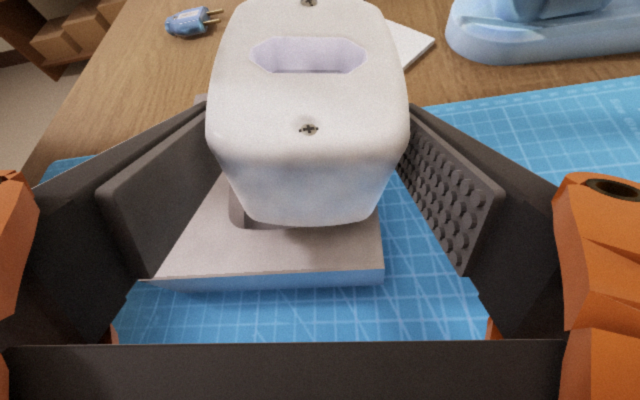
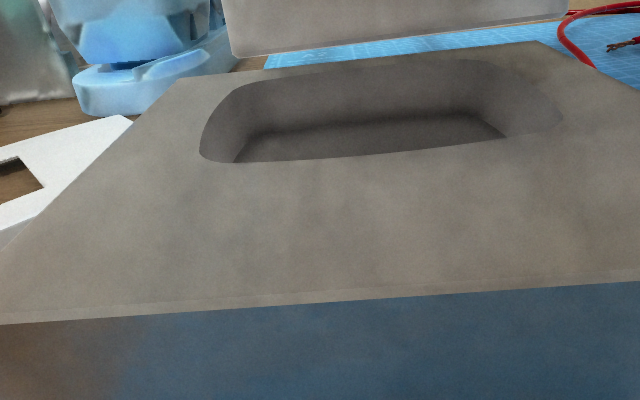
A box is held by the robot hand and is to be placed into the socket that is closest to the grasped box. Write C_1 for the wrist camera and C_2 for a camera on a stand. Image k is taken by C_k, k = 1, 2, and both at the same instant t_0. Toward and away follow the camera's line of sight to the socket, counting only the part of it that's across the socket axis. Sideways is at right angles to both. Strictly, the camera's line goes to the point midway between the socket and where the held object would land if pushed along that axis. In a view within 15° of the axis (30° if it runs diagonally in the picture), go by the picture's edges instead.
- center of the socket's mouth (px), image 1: [287, 156]
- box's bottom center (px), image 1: [309, 150]
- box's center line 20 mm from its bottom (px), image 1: [309, 118]
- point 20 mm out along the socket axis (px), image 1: [274, 130]
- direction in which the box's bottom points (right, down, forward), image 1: [-0.03, 0.49, 0.87]
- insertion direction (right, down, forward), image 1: [0.19, 0.47, 0.86]
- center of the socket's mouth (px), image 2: [366, 100]
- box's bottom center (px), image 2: [384, 40]
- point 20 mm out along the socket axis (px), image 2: [362, 16]
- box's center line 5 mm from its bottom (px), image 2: [383, 20]
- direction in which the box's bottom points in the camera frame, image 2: [0.12, 0.94, 0.33]
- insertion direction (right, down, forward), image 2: [0.11, 0.84, 0.53]
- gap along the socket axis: 11.0 mm
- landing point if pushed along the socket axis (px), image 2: [385, 80]
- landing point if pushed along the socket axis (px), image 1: [314, 163]
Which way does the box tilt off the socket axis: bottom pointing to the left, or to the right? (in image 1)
left
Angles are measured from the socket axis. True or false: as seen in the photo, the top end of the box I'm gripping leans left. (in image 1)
False
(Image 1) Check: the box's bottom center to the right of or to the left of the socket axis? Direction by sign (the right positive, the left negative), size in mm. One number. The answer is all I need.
11.5
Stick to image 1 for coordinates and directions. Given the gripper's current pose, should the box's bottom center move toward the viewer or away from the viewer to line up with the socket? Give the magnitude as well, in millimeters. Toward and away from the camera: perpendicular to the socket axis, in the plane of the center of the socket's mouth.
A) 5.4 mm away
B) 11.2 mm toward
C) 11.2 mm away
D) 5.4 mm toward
C
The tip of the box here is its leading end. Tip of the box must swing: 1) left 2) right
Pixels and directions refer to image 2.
1
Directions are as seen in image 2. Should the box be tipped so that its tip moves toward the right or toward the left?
Its tip should move toward the left.
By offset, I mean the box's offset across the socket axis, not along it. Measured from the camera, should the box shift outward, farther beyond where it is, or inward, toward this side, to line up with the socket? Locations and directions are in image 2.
Inward
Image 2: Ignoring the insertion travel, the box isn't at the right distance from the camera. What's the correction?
Bring it closer to the camera.
